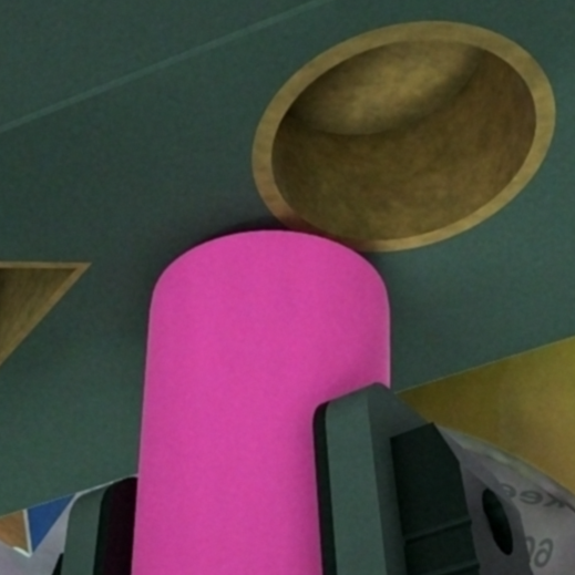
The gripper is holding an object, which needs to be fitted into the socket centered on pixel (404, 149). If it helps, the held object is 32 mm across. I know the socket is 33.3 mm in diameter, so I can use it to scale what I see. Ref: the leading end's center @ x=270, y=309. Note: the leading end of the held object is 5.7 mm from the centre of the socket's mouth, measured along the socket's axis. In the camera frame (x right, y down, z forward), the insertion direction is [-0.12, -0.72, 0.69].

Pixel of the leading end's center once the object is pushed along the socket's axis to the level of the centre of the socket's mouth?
x=265, y=277
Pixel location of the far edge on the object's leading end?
x=290, y=374
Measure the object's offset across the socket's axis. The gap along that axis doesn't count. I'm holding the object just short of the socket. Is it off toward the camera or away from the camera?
It's off away from the camera.
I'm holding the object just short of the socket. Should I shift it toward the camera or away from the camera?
I should shift it toward the camera.
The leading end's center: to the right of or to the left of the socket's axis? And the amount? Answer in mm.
Left, 21.2 mm
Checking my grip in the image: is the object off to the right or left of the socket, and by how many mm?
Left, 21.2 mm
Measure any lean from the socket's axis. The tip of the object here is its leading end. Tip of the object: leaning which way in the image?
Right
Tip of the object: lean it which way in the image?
Left
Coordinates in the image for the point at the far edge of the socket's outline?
x=414, y=237
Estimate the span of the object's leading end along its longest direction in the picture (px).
236 px
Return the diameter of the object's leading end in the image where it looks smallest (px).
144 px
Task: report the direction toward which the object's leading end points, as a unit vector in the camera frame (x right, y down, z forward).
[-0.02, -0.73, 0.68]
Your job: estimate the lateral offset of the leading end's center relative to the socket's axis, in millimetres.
28.2 mm
